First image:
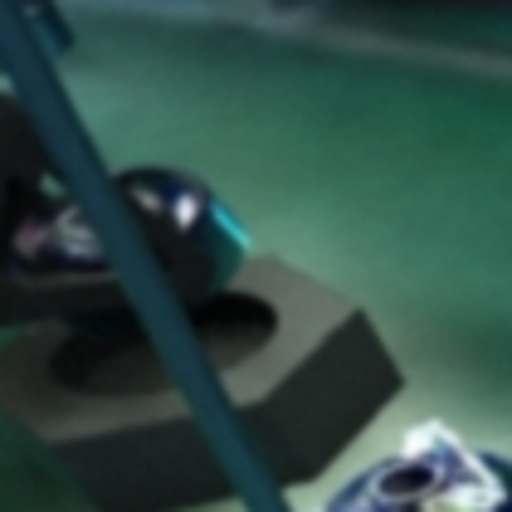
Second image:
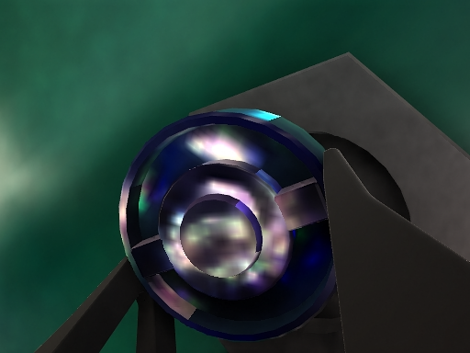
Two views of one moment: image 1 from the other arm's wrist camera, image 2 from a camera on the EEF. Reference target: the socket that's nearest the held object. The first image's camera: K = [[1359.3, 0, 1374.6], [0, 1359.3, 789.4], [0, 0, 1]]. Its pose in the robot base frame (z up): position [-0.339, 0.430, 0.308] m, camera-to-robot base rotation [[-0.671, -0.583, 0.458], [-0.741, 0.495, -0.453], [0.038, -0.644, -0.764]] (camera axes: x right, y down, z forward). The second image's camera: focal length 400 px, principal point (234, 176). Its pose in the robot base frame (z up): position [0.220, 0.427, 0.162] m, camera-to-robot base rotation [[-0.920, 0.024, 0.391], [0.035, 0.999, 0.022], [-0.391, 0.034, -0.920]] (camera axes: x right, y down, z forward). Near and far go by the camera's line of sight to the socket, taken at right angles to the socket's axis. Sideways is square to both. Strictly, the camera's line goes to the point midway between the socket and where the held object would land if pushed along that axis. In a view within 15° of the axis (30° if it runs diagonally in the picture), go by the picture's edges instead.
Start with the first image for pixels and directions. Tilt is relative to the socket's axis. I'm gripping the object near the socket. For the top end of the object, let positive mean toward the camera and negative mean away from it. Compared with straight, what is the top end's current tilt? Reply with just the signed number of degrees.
4
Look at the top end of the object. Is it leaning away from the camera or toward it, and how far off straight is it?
Toward the camera, 4 degrees
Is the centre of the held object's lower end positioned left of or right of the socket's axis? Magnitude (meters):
0.0085 m right
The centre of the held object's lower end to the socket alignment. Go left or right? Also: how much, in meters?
0.0085 m left
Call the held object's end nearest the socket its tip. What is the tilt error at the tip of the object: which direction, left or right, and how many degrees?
Right, 11°
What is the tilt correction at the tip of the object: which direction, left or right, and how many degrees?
Left, 11°
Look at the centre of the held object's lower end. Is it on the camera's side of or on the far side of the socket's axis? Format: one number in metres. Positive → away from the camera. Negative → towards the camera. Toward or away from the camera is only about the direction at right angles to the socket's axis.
0.0143
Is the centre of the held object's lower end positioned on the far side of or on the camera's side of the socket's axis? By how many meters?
0.0143 m to the far side
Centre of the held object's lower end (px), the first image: (152, 273)
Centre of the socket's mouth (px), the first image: (166, 340)
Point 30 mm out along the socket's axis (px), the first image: (108, 260)
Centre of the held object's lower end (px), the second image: (242, 213)
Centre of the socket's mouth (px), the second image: (301, 232)
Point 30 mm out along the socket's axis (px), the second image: (275, 250)
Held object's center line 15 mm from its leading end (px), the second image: (227, 229)
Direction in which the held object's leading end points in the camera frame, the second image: [0.31, -0.21, 0.93]
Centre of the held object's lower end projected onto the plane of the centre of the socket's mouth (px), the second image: (259, 207)
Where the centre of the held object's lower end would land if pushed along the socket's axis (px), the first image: (181, 315)
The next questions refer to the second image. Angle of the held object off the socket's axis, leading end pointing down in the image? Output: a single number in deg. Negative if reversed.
-11
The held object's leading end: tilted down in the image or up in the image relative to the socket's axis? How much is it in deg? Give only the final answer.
11° up
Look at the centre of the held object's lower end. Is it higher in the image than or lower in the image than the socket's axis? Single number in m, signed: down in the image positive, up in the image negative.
-0.0135
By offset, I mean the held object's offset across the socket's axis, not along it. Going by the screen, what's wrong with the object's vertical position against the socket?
It's high
